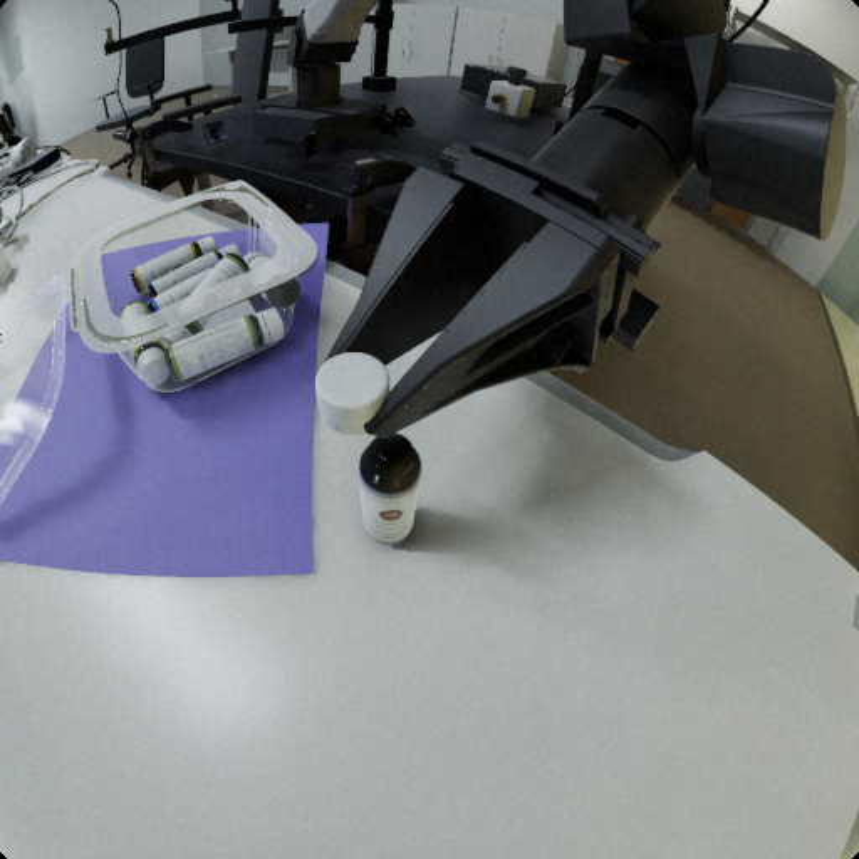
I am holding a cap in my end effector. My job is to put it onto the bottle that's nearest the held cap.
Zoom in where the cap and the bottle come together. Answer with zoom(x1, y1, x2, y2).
zoom(260, 300, 450, 490)
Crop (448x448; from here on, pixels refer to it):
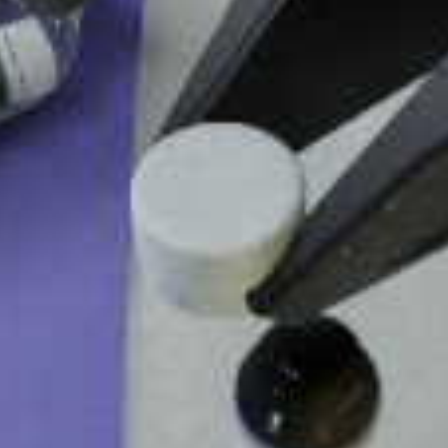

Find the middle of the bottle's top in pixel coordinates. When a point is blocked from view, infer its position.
[309, 357]

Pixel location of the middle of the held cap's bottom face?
[221, 251]

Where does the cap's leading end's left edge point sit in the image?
[139, 252]

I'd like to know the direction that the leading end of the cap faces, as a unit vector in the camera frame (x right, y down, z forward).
[-0.11, 0.56, 0.82]

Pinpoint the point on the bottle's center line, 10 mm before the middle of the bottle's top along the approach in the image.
[311, 319]

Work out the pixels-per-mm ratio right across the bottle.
6.7

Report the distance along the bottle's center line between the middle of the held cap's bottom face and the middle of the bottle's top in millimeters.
24 mm

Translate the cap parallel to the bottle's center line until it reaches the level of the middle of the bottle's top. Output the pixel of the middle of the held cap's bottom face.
[228, 348]

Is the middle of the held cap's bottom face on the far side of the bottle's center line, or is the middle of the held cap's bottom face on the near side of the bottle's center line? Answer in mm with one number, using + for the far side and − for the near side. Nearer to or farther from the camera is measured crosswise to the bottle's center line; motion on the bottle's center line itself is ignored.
2

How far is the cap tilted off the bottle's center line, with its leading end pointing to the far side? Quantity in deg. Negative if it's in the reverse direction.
0.0

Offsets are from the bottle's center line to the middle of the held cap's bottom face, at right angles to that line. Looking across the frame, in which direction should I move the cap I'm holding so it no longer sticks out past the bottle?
To the right.
